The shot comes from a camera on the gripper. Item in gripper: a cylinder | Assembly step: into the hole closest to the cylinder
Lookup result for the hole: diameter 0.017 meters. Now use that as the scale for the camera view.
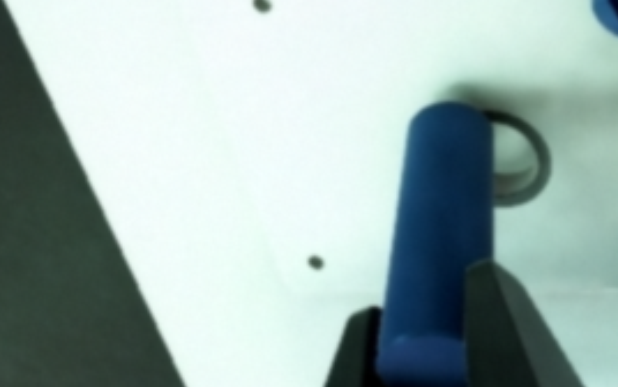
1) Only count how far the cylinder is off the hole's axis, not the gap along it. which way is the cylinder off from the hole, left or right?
left
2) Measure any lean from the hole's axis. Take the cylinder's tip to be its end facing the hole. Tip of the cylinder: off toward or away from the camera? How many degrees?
Toward, 5°
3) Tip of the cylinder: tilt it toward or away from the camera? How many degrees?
Away, 5°
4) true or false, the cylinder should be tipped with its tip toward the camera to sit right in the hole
false
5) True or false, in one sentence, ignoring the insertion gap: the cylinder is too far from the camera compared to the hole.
False, it is not too far from the camera.
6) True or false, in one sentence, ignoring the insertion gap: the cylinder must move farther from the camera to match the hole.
True, it must move farther from the camera.
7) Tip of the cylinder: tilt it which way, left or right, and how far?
12° to the right
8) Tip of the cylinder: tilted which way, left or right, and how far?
12° to the left
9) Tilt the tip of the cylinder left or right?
Right
